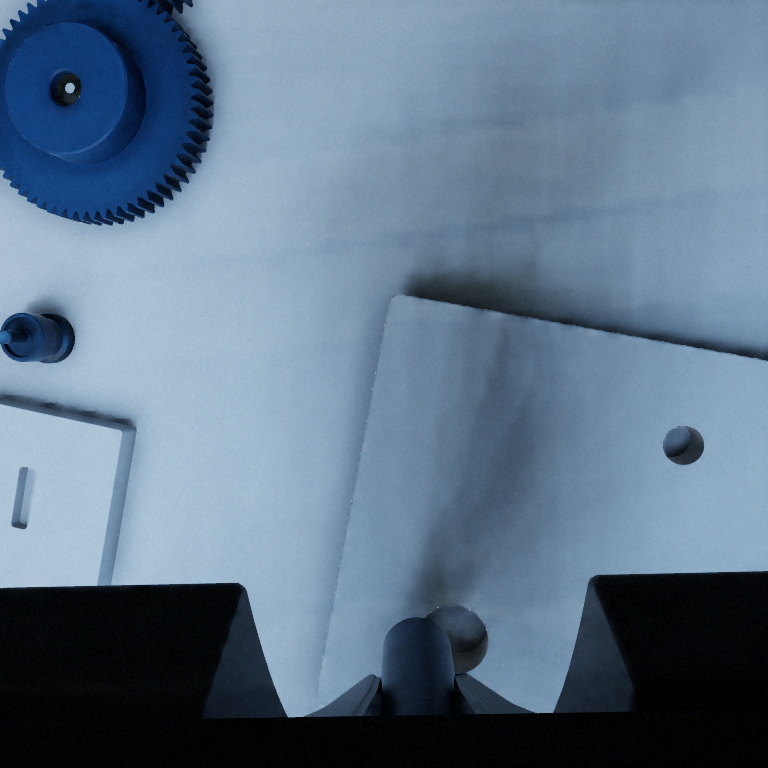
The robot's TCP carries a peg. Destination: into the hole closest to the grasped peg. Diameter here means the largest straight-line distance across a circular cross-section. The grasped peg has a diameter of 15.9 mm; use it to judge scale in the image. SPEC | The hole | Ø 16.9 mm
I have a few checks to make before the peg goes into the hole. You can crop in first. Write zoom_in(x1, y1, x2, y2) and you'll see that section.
zoom_in(300, 558, 510, 768)
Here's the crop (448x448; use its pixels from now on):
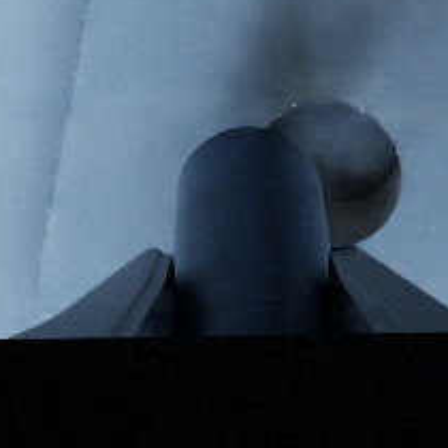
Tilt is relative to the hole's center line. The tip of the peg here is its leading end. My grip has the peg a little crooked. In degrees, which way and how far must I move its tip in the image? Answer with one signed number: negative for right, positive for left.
-7°
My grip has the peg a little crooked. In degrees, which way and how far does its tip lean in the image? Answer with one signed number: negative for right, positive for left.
7°
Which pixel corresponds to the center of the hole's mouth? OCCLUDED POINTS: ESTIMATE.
(326, 174)
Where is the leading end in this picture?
(249, 196)
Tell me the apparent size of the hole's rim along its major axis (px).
151
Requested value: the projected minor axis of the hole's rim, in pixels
142
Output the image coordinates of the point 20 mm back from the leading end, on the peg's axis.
(251, 276)
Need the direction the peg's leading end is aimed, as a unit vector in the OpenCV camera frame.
[0.03, -0.05, 1.00]
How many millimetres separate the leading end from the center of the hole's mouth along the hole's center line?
12 mm
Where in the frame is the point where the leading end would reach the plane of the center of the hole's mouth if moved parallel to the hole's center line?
(260, 159)
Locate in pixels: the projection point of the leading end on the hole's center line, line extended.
(319, 212)
